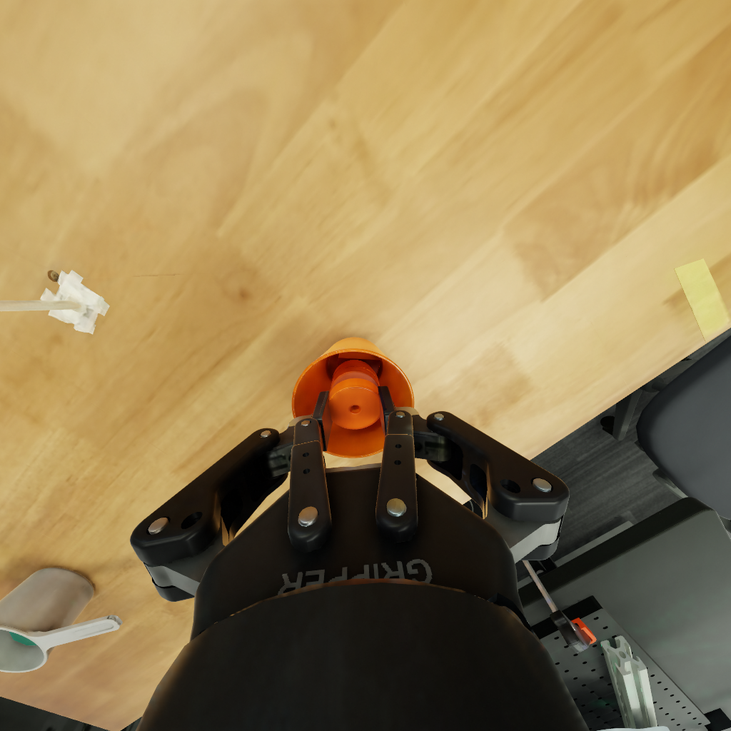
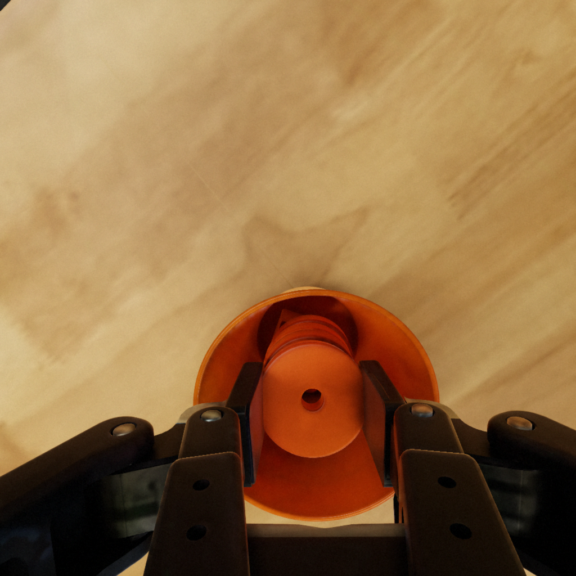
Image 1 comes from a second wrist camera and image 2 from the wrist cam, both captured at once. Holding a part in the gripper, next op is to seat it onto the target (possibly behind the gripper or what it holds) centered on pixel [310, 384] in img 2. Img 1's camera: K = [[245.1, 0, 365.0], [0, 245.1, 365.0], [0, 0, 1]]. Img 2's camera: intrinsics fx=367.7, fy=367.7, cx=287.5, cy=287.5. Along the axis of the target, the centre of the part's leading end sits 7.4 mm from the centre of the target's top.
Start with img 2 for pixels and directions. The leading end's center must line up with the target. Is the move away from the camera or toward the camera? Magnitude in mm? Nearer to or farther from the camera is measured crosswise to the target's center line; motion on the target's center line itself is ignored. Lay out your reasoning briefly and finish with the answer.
Img 2: leading end at (311, 392), target at (310, 384)
Img 1: leading end at (355, 399), target at (355, 395)
Let g be the gap along the axis, d the offset away from img 2's camera, and s the offset to the right in img 2
s ≈ 0.1 mm
In img 2 it looks 3.0 mm out along the axis: 0.39 g + 0.92 d = 3.0
In img 1 it looks 3.2 mm out along the axis: 0.44 g - 0.89 d + 0.15 s = 3.2
Solving: g = 7.4 mm, d = 0.1 mm
Answer: toward, 0.1 mm
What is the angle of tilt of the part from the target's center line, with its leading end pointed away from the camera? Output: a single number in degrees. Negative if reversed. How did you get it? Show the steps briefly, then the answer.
If it were straight, the part would be seen about 24° from end-on
It's seen about 12° from end-on
Its rear end leans 24 - 12 = 12° toward the camera, so its leading end points away from the camera
Answer: +12
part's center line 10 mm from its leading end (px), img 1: (355, 409)
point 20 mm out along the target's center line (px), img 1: (355, 408)
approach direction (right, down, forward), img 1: [-0.04, -0.33, 0.94]
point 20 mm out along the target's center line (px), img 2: (312, 409)
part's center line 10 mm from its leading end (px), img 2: (311, 399)
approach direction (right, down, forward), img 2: [0.02, -0.15, 0.99]
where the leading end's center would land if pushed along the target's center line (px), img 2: (310, 384)
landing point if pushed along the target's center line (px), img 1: (355, 395)
